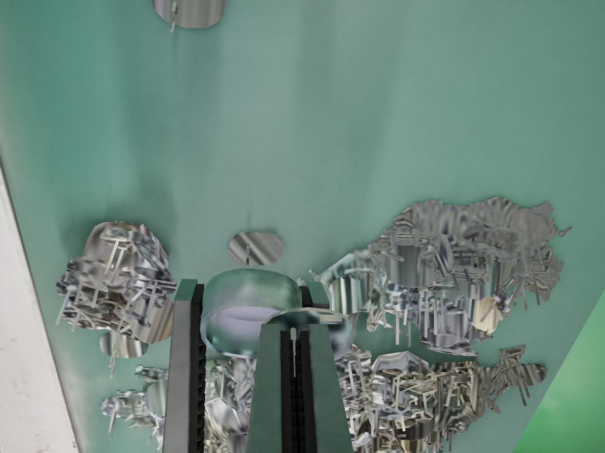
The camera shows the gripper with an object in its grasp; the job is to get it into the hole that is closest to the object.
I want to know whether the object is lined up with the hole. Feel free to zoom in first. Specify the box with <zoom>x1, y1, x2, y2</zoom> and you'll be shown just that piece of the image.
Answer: <zoom>190, 163, 480, 453</zoom>
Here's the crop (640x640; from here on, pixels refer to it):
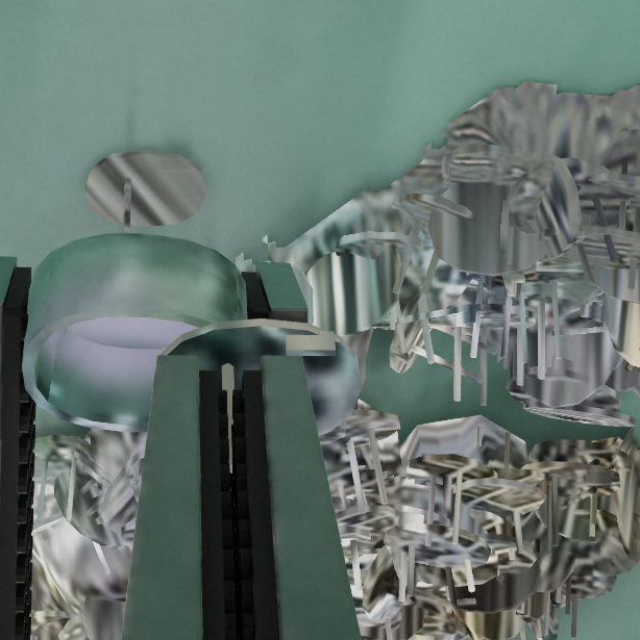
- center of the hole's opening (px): (136, 373)
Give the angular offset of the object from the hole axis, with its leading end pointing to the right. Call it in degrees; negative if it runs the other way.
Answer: 1
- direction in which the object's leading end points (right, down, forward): [-0.03, -0.61, 0.79]
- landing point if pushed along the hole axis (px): (256, 356)
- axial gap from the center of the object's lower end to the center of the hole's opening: 3.5 mm
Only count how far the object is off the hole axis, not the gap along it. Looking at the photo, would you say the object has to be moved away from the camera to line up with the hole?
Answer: Yes
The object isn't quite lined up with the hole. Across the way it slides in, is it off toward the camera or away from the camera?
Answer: toward
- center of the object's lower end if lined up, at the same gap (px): (135, 397)
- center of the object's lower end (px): (257, 380)
